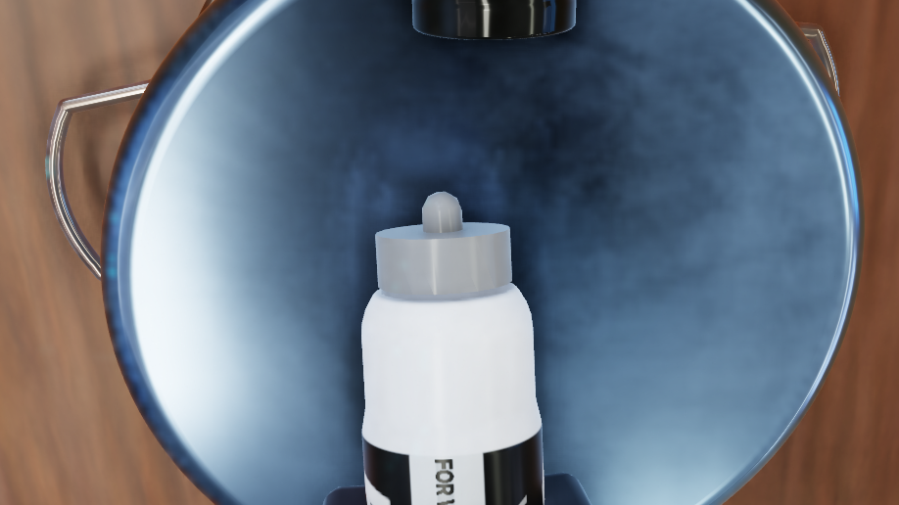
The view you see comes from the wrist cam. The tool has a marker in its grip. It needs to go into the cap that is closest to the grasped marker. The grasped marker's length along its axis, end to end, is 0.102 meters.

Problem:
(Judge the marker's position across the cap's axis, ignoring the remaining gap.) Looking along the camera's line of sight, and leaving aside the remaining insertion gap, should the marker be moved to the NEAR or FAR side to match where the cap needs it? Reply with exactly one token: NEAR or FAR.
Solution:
FAR
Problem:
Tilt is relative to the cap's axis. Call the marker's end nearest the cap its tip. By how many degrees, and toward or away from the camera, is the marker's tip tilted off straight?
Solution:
15 degrees, away from the camera.
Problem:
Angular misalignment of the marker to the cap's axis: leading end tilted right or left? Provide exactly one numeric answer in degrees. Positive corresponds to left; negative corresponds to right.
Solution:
2
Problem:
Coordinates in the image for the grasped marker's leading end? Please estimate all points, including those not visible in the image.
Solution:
(440,191)
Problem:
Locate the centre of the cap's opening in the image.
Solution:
(493,26)
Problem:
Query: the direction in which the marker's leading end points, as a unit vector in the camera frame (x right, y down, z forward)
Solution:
[-0.05, -0.99, -0.11]
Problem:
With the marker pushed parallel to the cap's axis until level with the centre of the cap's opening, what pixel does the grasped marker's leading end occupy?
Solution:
(436,39)
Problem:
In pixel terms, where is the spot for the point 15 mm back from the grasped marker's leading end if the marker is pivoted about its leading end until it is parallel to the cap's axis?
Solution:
(444,332)
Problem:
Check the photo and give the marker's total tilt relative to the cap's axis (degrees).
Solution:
15
